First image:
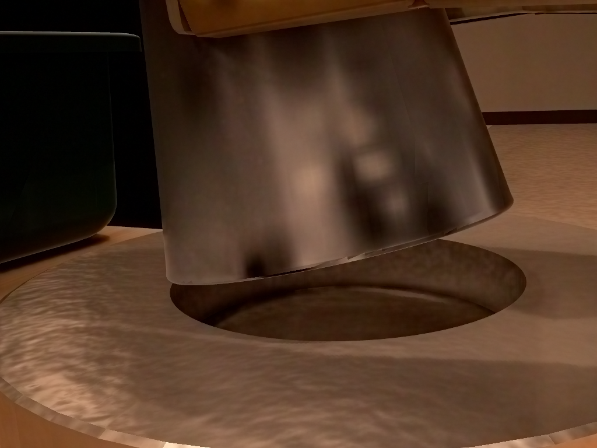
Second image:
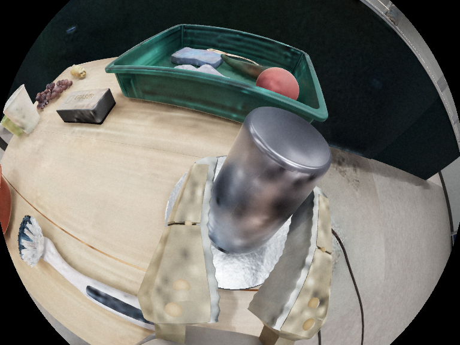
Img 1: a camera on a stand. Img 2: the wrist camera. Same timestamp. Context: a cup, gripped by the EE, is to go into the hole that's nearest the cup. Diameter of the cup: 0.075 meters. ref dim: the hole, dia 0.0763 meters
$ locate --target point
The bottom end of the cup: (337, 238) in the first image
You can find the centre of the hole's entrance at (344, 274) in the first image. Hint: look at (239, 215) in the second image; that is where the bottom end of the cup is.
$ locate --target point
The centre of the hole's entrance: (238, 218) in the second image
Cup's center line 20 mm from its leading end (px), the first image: (317, 148)
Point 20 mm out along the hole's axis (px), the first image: (341, 185)
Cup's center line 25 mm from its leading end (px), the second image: (247, 204)
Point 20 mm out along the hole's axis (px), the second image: (242, 214)
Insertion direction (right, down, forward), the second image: [-0.15, 0.43, 0.89]
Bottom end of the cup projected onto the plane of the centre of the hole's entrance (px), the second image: (237, 217)
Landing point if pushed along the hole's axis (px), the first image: (339, 275)
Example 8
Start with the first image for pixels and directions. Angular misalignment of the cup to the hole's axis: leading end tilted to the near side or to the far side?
Near side
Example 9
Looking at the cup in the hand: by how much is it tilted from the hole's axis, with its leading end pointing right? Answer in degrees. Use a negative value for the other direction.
10.3
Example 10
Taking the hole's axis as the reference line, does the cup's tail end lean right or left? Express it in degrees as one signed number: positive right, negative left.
-10.3
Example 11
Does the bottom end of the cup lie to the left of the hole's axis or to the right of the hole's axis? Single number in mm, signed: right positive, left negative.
-1.2
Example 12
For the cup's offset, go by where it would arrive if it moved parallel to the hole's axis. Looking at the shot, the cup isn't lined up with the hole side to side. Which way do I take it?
Right
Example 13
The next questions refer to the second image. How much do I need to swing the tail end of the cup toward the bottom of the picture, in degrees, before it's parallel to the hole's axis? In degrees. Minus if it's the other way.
11.8
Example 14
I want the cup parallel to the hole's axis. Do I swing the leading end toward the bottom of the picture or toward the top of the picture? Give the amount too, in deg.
11.8 degrees up
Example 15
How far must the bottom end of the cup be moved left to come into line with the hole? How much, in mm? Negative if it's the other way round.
-0.6
